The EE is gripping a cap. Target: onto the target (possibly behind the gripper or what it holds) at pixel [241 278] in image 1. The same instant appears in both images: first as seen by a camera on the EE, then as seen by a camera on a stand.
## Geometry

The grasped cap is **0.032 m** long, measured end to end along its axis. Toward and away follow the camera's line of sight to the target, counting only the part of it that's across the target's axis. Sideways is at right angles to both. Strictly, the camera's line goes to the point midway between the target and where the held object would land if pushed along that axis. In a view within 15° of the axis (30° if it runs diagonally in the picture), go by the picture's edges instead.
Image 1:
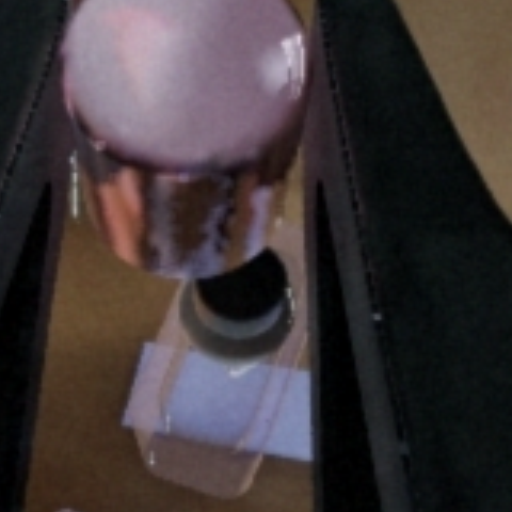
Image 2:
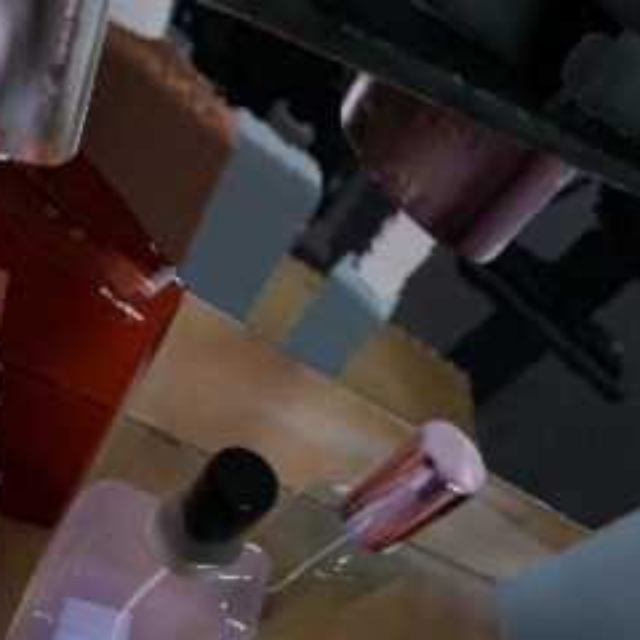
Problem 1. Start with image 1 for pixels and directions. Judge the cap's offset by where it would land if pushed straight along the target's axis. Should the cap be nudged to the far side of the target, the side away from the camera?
Yes
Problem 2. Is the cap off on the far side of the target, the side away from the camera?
No
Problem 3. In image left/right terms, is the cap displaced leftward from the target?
Yes
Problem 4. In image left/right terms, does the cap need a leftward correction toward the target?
No
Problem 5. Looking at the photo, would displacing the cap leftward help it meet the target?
No
